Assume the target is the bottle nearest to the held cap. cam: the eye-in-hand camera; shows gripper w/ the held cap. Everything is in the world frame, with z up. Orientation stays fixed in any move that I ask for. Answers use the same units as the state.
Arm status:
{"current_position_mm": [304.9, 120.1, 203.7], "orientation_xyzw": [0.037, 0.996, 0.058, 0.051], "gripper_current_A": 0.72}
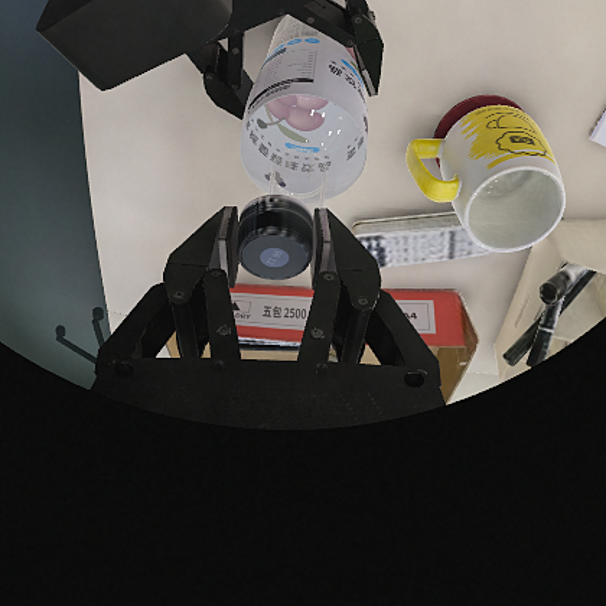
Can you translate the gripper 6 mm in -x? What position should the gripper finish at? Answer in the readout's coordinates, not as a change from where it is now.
[298.9, 120.1, 203.7]
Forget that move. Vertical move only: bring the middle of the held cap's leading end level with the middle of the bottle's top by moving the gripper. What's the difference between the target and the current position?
[0.0, 0.0, -9.5]
